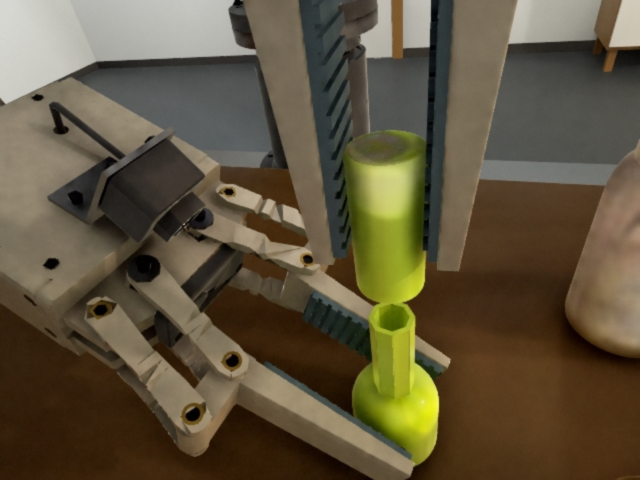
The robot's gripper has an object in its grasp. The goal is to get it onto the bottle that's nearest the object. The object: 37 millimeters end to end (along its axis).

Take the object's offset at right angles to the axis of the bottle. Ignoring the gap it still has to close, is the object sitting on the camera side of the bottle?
Yes

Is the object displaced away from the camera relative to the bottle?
No

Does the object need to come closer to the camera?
No.
